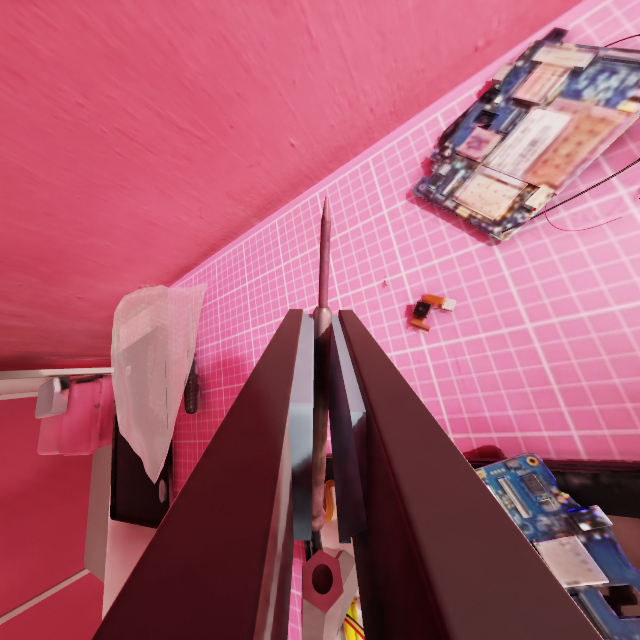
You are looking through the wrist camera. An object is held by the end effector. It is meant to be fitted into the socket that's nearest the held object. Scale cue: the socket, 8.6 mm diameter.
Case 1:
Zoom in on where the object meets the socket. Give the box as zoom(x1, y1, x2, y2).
zoom(230, 440, 400, 610)
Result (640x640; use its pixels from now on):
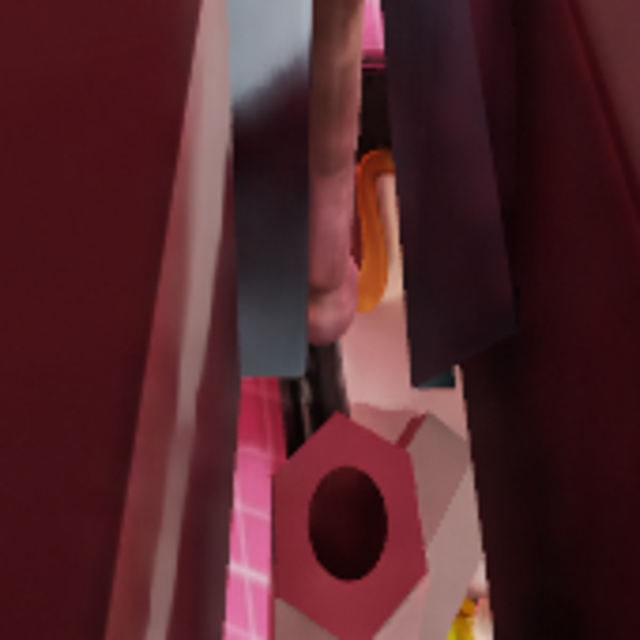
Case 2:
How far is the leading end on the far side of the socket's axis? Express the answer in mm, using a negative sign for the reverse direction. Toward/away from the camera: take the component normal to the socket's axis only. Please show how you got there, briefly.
Leading end at (319, 303), socket at (347, 521)
Gap along the axis ≈ 28.9 mm
Pushed straight in, it lands at (311, 455)
Its miss has a component of 60.1 px farther from the camera
Scale that way ≈ 12.76 px/mm
Offset = 60.1 / 12.76 = 4.7 mm
Answer: 4.7
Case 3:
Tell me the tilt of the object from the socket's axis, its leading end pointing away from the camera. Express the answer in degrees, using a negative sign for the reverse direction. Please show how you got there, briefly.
If it were straight, the object would be seen about 26° from end-on
It's seen about 30° from end-on
Its rear end leans 30 - 26 = 4° farther from the camera, so its leading end points closer to the camera
Answer: -4
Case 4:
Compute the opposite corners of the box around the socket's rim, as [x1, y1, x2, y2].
[308, 466, 387, 581]
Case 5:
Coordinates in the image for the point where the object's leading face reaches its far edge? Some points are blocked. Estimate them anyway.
(323, 261)
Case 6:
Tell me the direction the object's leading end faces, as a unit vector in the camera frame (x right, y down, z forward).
[-0.03, 0.95, 0.30]
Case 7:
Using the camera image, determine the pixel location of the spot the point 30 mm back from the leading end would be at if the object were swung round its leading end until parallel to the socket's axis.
(331, 99)
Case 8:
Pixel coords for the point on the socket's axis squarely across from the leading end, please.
(361, 370)
